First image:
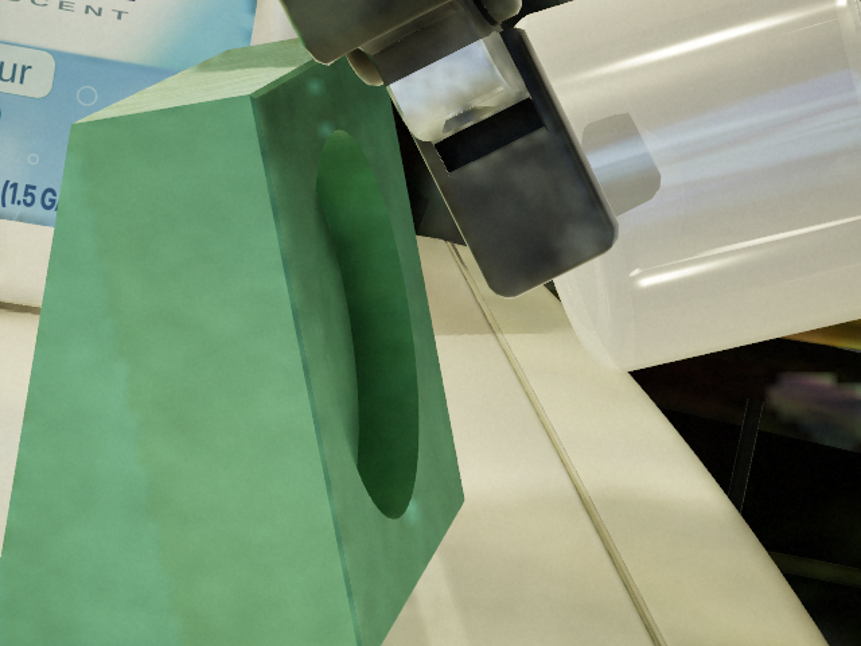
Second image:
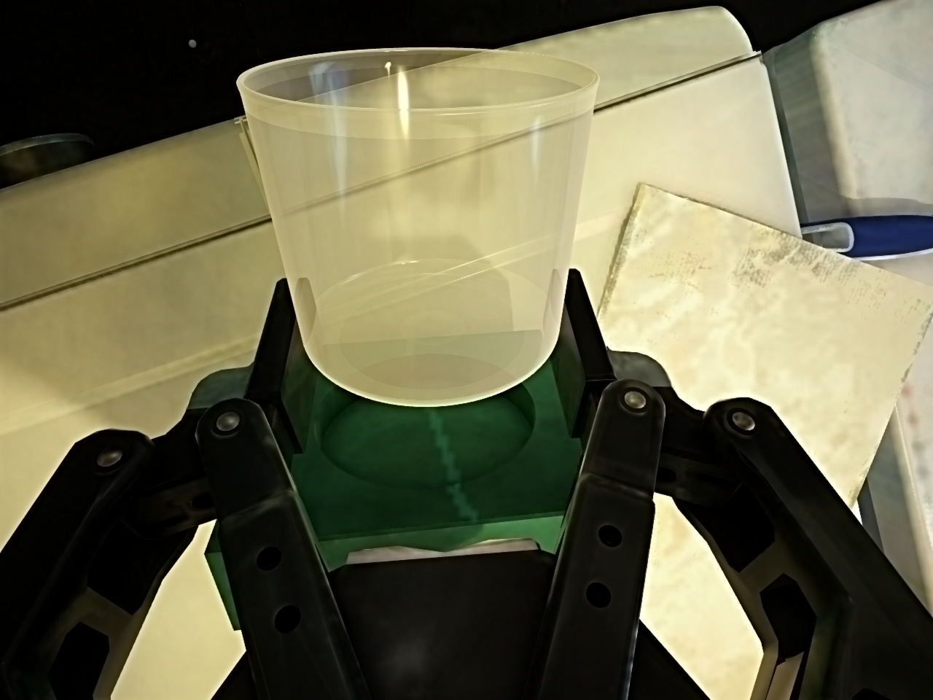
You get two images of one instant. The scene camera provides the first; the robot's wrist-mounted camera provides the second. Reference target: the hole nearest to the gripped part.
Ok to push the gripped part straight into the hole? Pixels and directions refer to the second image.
No. Tilt the gripped part's rear end 6° further from the camera, pivoting on its leading end. Shift the gripped part 3.1 mm to the left and 16.8 mm further from the camera. Then guide it straight in.
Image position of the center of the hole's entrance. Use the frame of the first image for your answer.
(369, 324)
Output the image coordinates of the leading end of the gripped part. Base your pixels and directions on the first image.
(557, 199)
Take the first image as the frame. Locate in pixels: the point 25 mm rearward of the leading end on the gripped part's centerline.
(701, 160)
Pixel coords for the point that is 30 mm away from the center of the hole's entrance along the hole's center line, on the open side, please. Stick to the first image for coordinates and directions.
(540, 298)
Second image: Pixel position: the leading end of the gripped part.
(432, 329)
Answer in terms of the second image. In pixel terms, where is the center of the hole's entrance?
(425, 409)
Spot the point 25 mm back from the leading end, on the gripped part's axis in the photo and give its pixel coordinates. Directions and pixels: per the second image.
(428, 235)
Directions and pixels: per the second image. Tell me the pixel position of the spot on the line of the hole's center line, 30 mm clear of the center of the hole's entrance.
(420, 322)
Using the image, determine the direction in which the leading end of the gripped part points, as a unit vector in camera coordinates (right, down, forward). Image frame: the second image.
[0.00, 0.81, 0.59]
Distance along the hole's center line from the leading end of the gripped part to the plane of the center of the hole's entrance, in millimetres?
36.4 mm
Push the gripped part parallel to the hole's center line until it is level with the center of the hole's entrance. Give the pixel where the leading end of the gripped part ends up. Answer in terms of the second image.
(438, 443)
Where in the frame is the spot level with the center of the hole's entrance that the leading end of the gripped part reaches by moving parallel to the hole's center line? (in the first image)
(348, 231)
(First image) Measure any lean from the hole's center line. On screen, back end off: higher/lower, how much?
Higher, 6°
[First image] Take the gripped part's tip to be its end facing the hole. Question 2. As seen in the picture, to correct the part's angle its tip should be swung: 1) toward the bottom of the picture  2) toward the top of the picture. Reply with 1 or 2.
2
